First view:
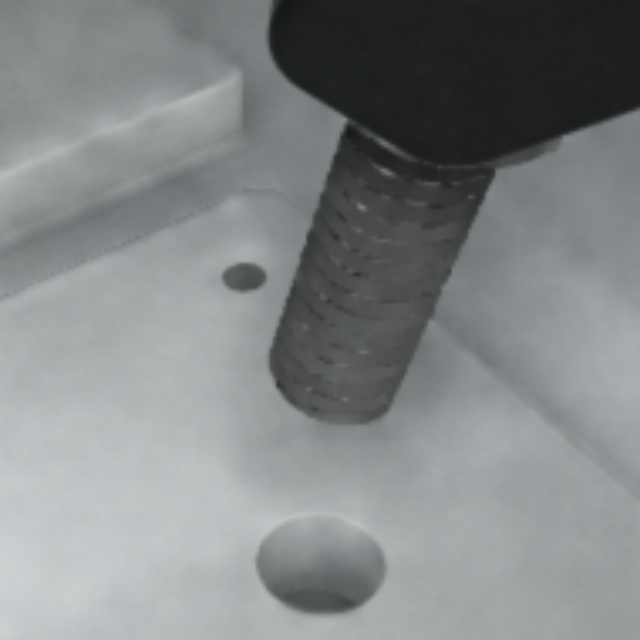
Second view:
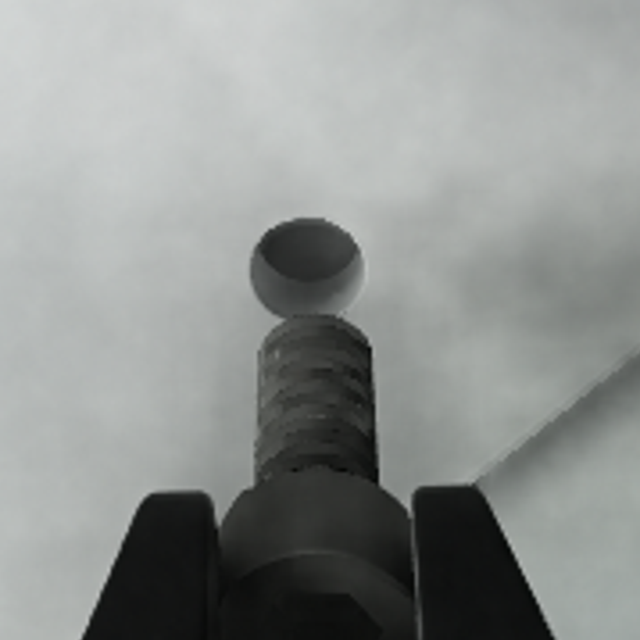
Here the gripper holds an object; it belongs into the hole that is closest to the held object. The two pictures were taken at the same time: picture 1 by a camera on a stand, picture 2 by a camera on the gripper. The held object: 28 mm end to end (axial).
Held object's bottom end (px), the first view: (330, 377)
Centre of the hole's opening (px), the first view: (320, 561)
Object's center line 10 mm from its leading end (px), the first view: (379, 252)
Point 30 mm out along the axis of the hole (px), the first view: (348, 216)
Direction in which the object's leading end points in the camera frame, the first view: [-0.12, 0.60, 0.79]
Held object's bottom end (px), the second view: (314, 355)
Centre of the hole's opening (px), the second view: (307, 271)
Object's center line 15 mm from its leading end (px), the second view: (316, 491)
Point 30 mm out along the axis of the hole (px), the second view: (304, 436)
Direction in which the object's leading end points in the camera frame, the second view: [0.06, -0.49, 0.87]
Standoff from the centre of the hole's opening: 17 mm
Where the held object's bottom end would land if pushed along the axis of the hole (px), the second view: (315, 267)
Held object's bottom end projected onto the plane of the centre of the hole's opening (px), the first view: (317, 553)
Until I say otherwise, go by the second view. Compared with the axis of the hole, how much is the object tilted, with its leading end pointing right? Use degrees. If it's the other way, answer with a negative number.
-1
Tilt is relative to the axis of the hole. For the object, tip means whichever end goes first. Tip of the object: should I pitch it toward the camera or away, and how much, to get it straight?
Away, 12°
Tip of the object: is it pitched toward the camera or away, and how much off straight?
Toward, 12°
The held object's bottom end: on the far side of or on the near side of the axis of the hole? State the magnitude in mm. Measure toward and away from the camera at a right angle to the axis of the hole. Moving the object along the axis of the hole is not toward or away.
0 mm
